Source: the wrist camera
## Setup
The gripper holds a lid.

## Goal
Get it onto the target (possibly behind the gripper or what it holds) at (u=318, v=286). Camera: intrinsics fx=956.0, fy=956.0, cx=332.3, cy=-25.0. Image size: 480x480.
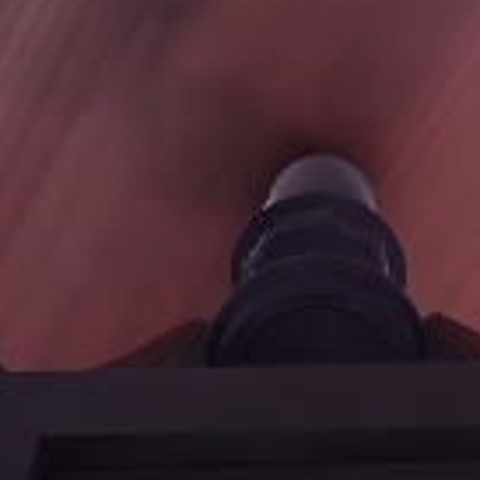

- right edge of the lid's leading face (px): [429, 359]
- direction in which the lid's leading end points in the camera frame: [-0.03, -0.19, 0.98]
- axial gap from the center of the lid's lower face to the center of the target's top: 34.5 mm
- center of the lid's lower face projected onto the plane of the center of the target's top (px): [321, 253]

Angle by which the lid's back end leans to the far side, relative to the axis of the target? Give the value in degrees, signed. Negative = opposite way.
0

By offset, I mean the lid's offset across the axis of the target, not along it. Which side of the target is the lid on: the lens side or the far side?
the lens side

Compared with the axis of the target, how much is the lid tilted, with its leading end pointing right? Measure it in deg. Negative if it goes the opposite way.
-2
